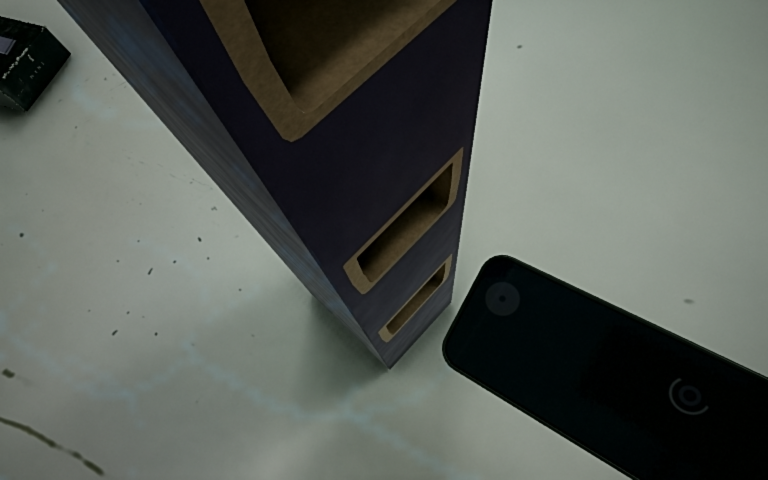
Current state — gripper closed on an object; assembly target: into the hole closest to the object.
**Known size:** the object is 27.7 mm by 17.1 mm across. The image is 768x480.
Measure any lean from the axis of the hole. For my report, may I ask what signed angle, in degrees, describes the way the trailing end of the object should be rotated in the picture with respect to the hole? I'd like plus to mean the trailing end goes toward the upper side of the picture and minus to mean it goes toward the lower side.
-12°

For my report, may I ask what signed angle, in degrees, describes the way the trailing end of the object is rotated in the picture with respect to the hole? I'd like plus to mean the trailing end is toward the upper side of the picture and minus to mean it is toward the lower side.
+12°

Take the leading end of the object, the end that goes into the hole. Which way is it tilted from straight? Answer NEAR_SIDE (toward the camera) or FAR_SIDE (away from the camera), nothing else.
FAR_SIDE

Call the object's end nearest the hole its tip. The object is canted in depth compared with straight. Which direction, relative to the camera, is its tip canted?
Away from the camera

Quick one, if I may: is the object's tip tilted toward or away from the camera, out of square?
Away

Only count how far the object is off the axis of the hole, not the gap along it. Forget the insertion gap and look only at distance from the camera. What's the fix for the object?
Move it toward the camera.

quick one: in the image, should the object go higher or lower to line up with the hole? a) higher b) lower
a

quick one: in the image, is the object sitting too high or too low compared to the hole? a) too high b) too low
b
